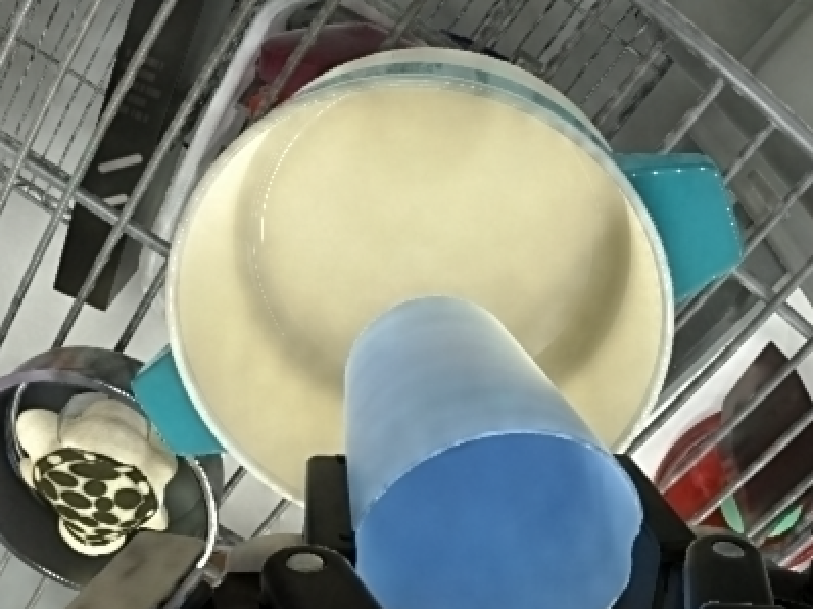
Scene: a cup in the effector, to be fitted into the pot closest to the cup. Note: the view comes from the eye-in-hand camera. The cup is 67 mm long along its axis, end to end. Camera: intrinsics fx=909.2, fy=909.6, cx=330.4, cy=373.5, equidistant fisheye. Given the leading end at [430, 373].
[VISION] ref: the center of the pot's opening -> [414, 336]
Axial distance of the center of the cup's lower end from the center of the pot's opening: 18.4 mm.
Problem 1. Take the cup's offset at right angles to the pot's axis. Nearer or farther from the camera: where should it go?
farther
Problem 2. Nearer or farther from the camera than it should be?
nearer
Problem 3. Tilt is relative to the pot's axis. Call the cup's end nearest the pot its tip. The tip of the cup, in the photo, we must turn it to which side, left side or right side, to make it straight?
right
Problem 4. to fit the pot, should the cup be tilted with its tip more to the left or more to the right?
right
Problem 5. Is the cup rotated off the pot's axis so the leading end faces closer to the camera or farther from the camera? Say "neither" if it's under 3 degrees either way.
farther
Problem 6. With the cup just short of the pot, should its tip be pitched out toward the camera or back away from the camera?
Out toward the camera
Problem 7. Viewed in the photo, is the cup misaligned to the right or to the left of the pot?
Right
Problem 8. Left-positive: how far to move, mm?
5 mm
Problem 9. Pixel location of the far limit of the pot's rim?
[382, 527]
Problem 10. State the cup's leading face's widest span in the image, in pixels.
172
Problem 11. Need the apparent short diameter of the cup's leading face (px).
151
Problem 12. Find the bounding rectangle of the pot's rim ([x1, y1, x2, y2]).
[173, 89, 664, 530]
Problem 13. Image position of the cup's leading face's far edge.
[418, 447]
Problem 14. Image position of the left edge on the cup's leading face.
[344, 367]
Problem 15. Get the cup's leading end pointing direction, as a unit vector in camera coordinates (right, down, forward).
[-0.07, -0.45, 0.89]
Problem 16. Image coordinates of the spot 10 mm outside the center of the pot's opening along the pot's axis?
[410, 357]
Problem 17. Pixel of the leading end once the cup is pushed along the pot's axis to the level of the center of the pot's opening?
[436, 334]
